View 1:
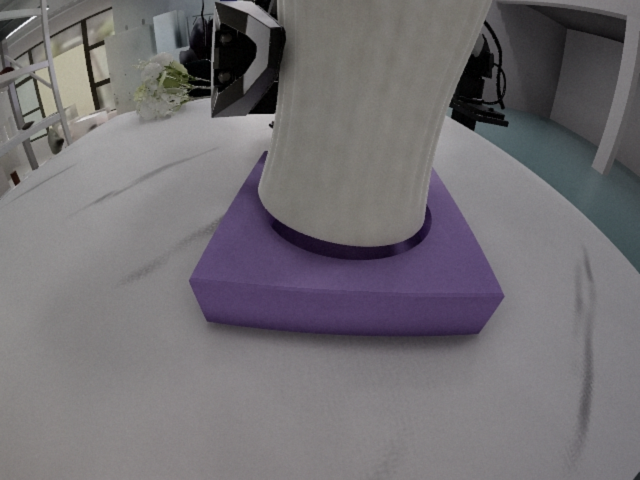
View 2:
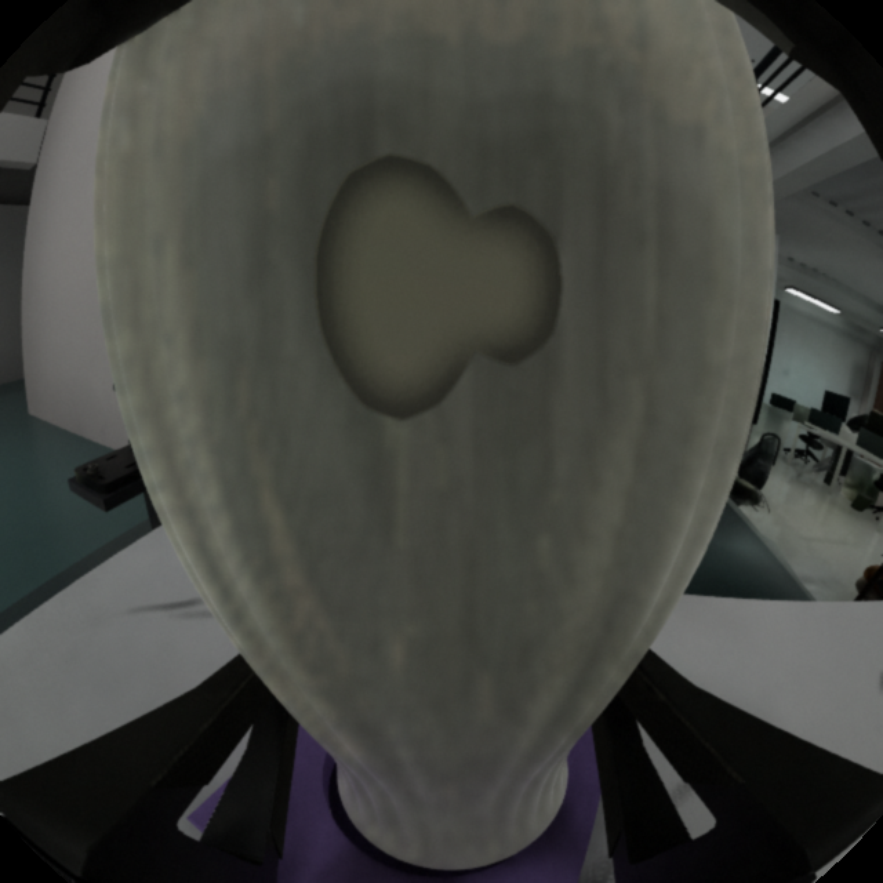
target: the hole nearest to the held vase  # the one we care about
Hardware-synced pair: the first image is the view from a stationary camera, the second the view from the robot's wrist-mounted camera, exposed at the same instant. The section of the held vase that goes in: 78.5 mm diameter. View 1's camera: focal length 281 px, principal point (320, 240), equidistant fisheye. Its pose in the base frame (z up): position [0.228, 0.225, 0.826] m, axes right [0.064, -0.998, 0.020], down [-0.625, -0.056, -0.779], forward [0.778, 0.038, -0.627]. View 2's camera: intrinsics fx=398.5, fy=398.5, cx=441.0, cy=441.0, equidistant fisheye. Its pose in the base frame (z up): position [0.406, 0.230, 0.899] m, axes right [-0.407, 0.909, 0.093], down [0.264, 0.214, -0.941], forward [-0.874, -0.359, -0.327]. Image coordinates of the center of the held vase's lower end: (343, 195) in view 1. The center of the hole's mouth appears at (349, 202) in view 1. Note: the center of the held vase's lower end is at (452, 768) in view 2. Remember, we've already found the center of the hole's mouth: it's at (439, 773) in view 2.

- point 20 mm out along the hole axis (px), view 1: (352, 165)
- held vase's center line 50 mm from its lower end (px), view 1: (364, 89)
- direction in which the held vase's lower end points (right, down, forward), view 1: [-0.14, 0.80, 0.59]
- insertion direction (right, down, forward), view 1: [-0.02, 0.78, 0.63]
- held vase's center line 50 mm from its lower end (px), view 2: (449, 692)
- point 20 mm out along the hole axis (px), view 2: (445, 751)
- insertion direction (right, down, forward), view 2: [-0.09, 0.94, 0.33]
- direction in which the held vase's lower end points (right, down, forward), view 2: [0.03, 0.95, 0.32]
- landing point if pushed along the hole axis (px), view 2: (450, 773)
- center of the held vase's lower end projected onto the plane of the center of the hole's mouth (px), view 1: (342, 204)
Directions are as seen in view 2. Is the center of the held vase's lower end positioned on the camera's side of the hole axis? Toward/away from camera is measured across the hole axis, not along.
no
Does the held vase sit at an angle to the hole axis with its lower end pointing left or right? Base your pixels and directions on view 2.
right
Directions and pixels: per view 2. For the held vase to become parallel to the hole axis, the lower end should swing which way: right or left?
left
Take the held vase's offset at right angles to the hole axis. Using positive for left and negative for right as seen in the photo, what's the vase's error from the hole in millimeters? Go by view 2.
-4 mm
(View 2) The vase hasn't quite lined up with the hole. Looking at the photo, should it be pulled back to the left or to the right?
It should be pulled back to the left.
